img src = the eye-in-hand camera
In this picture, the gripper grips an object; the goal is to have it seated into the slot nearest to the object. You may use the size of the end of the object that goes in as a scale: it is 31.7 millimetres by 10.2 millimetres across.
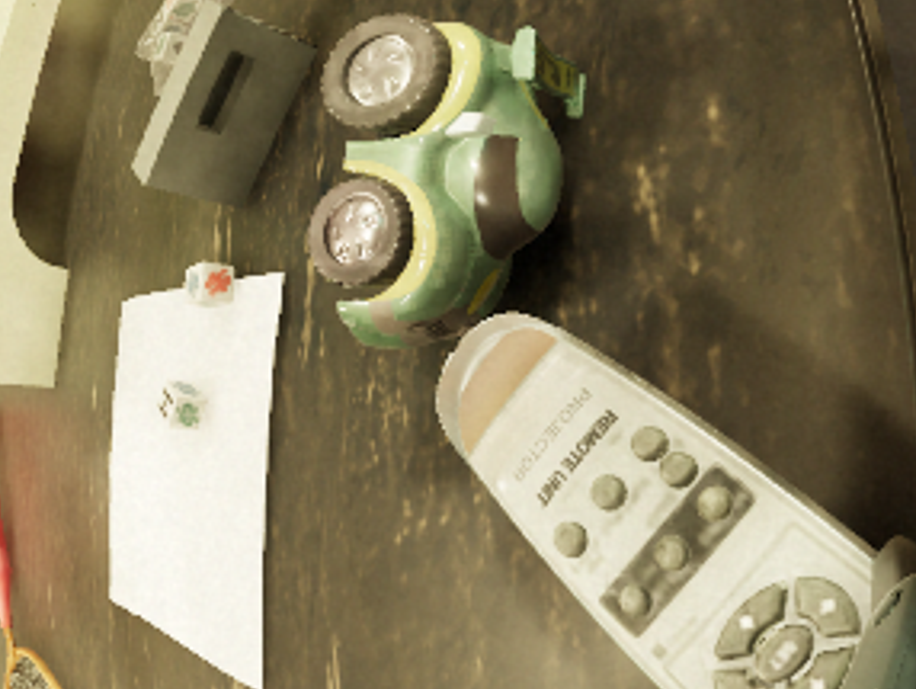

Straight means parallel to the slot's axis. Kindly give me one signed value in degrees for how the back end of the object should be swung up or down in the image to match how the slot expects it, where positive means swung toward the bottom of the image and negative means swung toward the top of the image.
-7°

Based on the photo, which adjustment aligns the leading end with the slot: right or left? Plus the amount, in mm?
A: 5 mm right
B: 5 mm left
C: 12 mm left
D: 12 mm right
D

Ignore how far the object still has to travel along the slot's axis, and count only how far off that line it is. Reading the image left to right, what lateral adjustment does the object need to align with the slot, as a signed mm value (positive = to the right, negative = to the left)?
+12 mm

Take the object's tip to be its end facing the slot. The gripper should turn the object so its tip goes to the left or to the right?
So the tip goes to the right.

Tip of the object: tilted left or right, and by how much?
Left by 4°

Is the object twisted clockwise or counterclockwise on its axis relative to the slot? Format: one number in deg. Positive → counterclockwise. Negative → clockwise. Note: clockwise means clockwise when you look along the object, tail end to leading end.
-7

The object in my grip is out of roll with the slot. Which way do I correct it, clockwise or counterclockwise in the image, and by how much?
Counterclockwise, by 7°.

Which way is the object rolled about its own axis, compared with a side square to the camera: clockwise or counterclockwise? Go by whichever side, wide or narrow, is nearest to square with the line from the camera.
counterclockwise
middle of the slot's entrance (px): (225, 93)
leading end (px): (465, 352)
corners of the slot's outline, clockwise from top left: (230, 49), (257, 59), (220, 136), (194, 127)
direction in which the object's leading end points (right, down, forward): [-0.70, -0.61, 0.37]

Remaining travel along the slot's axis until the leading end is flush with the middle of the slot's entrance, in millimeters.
Can't tell exactly at this size: roughly 174 to 208 mm. A closer look would settle it.
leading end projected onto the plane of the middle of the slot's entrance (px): (198, 107)
